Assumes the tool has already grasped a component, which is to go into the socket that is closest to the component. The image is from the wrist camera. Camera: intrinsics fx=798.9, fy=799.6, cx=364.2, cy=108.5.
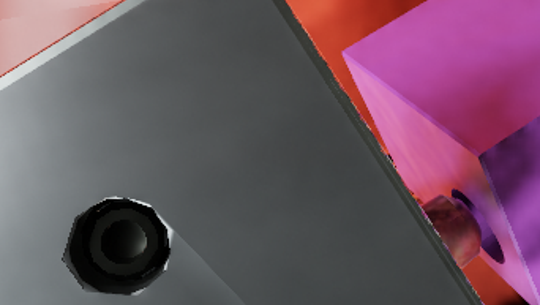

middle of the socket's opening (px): (477, 226)
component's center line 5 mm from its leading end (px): (450, 229)
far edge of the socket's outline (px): (469, 231)
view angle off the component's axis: 79°
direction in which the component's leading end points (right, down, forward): [0.84, -0.52, 0.16]
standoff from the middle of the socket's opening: 0.1 mm
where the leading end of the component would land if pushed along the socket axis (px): (472, 215)
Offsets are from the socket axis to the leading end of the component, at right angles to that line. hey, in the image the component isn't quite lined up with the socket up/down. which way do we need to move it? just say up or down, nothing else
down
